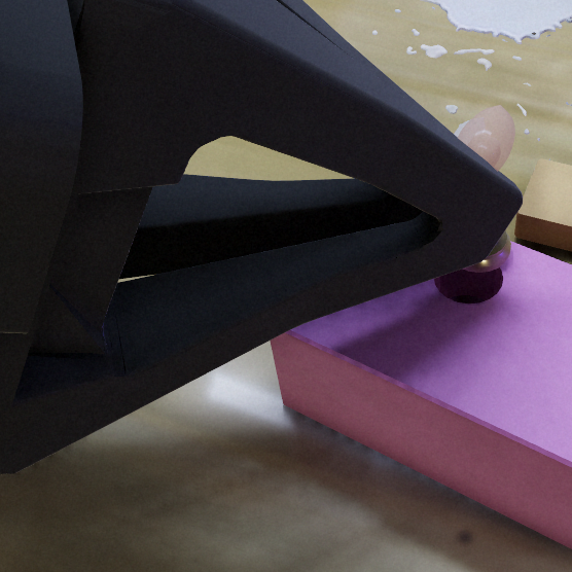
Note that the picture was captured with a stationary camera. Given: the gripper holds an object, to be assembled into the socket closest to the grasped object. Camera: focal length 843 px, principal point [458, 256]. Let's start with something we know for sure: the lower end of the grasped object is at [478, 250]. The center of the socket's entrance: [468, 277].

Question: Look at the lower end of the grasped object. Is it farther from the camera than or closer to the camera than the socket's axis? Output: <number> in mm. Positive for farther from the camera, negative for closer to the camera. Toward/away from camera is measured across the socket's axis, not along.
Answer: 6.3
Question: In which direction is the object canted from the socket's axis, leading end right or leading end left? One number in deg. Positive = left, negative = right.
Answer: -1
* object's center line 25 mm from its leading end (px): [484, 138]
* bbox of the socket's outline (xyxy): [433, 252, 503, 303]
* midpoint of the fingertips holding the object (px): [486, 210]
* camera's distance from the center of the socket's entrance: 14.3 cm
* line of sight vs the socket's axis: 42°
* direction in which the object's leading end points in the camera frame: [-0.02, 0.68, 0.73]
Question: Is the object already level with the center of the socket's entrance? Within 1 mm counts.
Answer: yes
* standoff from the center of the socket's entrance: 0.3 mm
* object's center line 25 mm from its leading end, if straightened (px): [486, 137]
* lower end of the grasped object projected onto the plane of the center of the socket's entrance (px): [478, 251]
